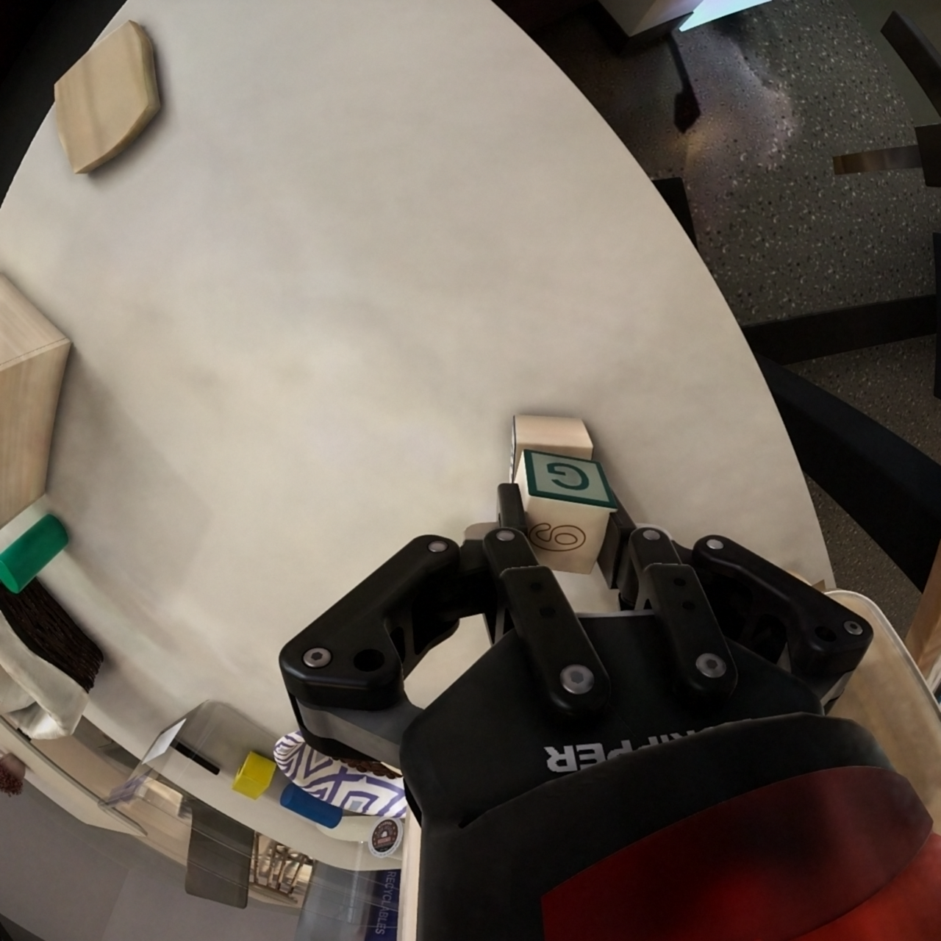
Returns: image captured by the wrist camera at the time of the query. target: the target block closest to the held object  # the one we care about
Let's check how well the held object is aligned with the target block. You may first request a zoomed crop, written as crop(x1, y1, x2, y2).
crop(460, 390, 620, 550)
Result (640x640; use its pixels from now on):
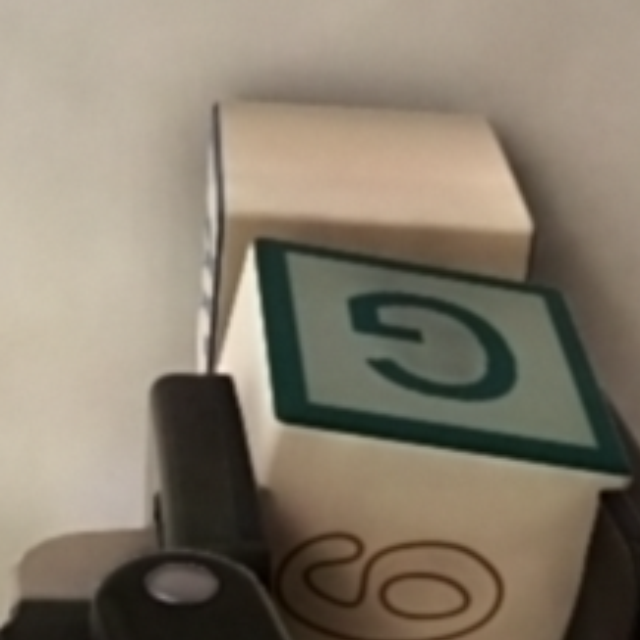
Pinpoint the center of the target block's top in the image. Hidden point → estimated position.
(364, 361)
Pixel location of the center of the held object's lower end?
(370, 393)
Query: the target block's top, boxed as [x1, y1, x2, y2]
[195, 207, 541, 501]
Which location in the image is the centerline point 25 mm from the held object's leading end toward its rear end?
(402, 556)
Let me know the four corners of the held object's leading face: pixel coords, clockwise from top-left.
(251, 230), (565, 285), (474, 538), (183, 495)
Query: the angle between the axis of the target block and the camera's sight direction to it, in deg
28.6°
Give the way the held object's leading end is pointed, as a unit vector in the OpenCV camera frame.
[0.03, -0.52, 0.86]
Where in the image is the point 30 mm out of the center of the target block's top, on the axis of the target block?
(395, 533)
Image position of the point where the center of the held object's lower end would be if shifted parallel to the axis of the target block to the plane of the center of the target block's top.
(367, 379)
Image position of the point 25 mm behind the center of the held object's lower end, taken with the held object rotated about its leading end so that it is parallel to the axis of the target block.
(396, 539)
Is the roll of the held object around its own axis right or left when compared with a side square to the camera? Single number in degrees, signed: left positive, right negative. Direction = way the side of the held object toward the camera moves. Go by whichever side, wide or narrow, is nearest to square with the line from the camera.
-24.4
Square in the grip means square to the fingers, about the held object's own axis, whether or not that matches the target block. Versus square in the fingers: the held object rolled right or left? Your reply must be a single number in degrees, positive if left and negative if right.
-8.1
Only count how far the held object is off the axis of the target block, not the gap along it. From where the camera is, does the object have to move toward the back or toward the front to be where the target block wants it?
front
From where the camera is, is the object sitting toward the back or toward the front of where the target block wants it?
back
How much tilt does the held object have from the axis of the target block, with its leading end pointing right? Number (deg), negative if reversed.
-0.6
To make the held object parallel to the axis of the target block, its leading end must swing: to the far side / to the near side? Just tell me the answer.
far side
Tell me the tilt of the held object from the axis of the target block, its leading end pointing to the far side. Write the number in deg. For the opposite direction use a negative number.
-4.4
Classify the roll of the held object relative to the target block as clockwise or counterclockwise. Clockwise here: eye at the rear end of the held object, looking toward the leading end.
clockwise
